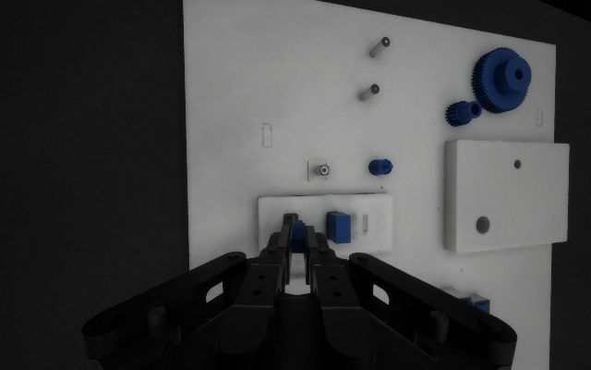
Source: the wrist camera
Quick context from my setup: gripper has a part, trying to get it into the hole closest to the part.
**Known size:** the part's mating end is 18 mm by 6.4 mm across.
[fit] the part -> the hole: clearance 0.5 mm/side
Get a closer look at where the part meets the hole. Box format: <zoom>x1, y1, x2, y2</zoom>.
<zoom>250, 190, 350, 290</zoom>
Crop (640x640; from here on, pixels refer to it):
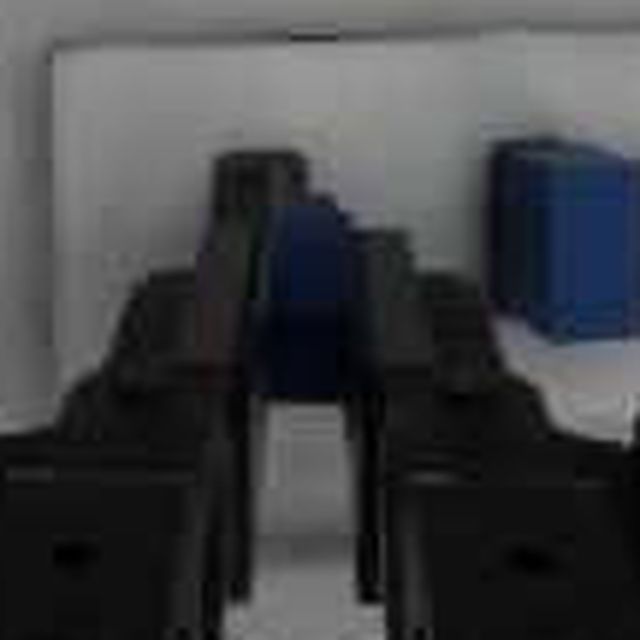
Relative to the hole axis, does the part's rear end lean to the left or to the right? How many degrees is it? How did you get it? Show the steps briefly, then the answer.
Leading end at (306, 264)
20 mm back along its center line: (306, 332)
If it were straight, that would be at (352, 305)
The difference has a component of 44.5 px to the left
At about 9.07 px/mm, that's 44.5 / 9.07 = 4.9 mm
Its rear end leans asin(4.9 / 20) = 14° that way, so its leading end points to the right
Final answer: Left, 14 degrees
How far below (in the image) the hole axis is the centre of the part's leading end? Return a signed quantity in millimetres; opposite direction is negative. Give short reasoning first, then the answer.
Leading end at (306, 264), hole at (261, 246)
Gap along the axis ≈ 3.3 mm
Pushed straight in, it lands at (299, 258)
Its miss has a component of 13.5 px toward the bottom of the picture
Scale that way ≈ 8.07 px/mm
Offset = 13.5 / 8.07 = 1.7 mm
Final answer: +1.7
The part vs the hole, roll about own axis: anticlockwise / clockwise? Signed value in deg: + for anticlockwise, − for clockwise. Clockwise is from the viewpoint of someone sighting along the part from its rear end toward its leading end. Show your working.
Across its leading end, its midline runs from (280, 263) to (333, 265)
Matched to the hole, that would run from (280, 263) to (333, 264)
So it's rolled about 1° clockwise
Final answer: -1
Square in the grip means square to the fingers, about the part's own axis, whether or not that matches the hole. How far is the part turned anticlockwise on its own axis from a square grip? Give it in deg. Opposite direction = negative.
-2
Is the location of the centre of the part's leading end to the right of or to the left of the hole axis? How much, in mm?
Right, 4.8 mm
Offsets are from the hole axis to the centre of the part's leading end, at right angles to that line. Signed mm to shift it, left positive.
4.8 mm
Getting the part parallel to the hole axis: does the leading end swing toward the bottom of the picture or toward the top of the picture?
Down
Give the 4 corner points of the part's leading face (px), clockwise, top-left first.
(282, 192), (336, 194), (330, 334), (277, 332)
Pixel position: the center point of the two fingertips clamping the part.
(306, 338)
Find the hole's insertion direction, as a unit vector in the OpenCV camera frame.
[-0.24, -0.02, 0.97]
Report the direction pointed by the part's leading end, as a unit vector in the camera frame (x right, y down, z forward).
[0.01, -0.17, 0.99]
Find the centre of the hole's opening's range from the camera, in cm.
17.8 cm
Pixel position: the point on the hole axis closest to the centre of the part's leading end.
(267, 252)
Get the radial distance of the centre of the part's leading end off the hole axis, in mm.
5.1 mm
